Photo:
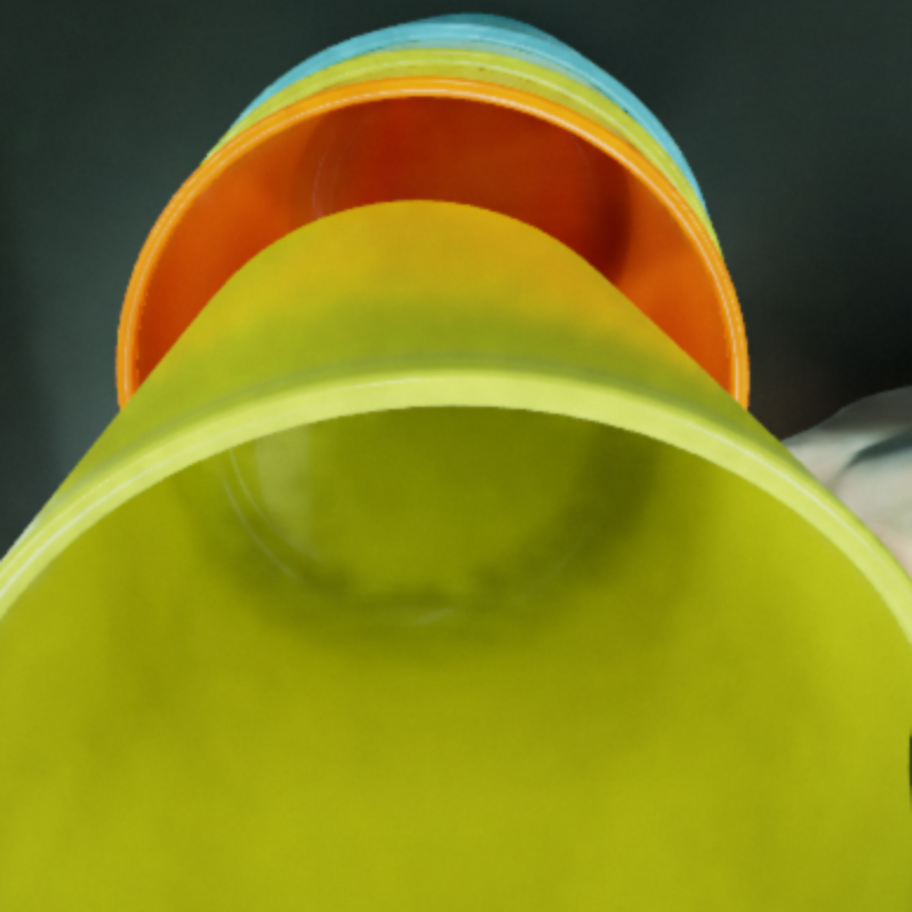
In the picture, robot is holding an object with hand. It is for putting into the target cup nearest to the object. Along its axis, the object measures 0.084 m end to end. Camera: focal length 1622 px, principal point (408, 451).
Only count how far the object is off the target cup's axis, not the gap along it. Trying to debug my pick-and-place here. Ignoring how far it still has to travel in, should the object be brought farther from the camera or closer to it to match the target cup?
Closer

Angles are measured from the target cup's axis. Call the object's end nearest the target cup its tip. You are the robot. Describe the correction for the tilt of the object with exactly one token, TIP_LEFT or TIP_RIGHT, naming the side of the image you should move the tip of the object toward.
TIP_RIGHT

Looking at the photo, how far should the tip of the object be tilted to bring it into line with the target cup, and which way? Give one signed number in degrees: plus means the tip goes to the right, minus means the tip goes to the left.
6°

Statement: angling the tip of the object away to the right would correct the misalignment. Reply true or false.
true

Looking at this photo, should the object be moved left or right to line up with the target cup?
It should be moved right.

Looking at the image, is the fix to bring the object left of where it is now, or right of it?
The fix is to bring it right.
